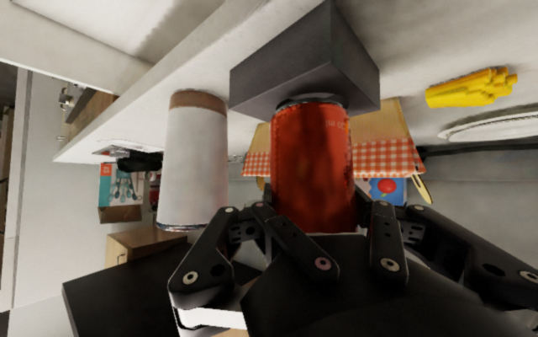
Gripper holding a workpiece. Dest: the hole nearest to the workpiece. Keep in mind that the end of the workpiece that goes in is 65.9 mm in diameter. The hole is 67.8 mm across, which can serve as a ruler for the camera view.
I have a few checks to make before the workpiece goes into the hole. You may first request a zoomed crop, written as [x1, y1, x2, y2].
[210, 40, 450, 280]
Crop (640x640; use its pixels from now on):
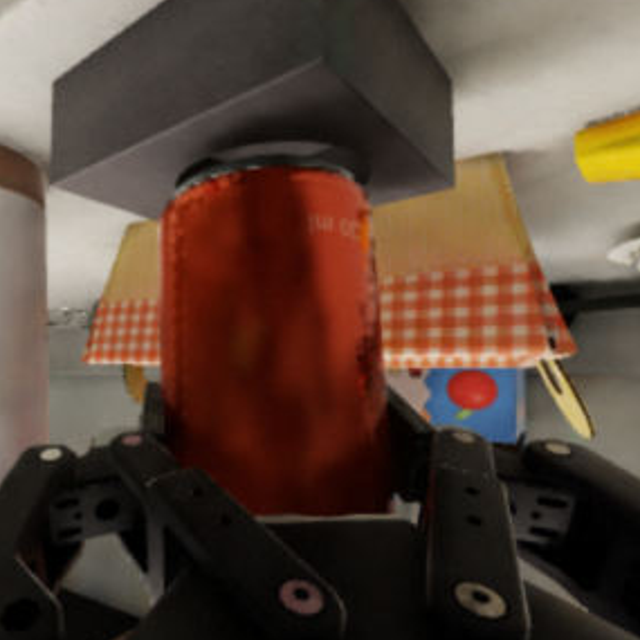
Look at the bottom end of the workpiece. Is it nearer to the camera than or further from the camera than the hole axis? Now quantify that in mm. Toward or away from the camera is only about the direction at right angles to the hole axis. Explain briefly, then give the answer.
Leading end at [258, 194], hole at [269, 186]
Gap along the axis ≈ 9.6 mm
Pushed straight in, it lands at [258, 165]
Its miss has a component of 21.3 px nearer to the camera
Scale that way ≈ 1.16 px/mm
Offset = 21.3 / 1.16 = 18.4 mm
So: Nearer, 18.4 mm
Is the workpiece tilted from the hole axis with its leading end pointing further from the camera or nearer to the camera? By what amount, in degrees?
Further, 4 degrees
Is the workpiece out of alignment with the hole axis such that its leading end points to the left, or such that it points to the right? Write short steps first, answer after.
Leading end at [258, 194]
50 mm back along its center line: [266, 346]
If it were straight, that would be at [259, 347]
The difference has a component of 7.2 px to the right
At about 3.25 px/mm, that's 7.2 / 3.25 = 2.2 mm
Its tail end leans asin(2.2 / 50) = 3° that way, so its leading end points to the left
So: Left
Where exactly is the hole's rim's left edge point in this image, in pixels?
[176, 192]
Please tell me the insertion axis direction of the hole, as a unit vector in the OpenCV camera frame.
[0.01, -1.00, 0.07]
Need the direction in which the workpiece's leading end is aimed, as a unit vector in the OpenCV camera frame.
[-0.02, -0.99, 0.15]
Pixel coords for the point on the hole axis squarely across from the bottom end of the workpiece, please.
[269, 212]
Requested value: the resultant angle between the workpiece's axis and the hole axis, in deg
5 degrees
